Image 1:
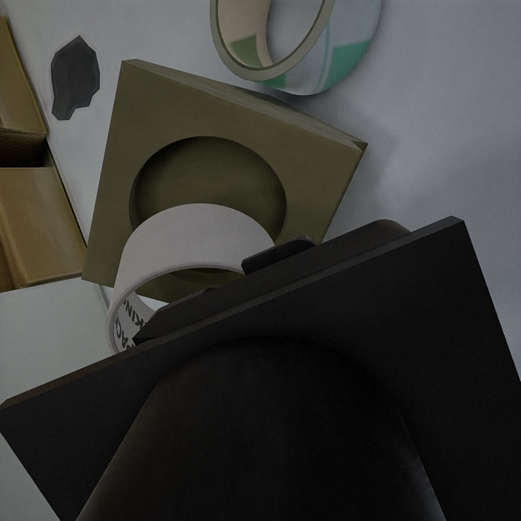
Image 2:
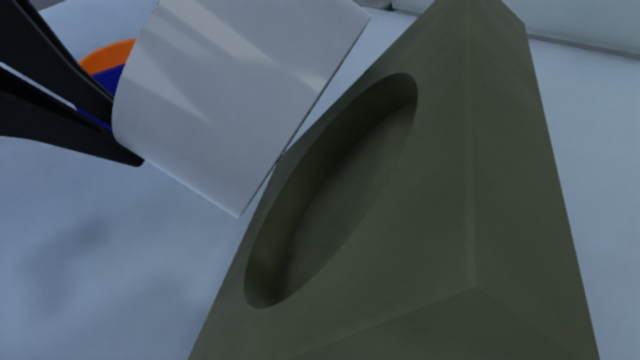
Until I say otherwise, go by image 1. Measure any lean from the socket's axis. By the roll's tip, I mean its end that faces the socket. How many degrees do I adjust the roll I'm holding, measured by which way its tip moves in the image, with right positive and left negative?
7°
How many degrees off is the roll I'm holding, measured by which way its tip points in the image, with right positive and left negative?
-7°
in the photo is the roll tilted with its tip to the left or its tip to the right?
left
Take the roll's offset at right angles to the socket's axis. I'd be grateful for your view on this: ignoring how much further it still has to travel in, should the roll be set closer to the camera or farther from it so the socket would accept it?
closer
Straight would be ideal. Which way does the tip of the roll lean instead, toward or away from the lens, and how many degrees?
Toward the lens, 7°
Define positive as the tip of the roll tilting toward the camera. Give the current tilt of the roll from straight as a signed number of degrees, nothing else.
7
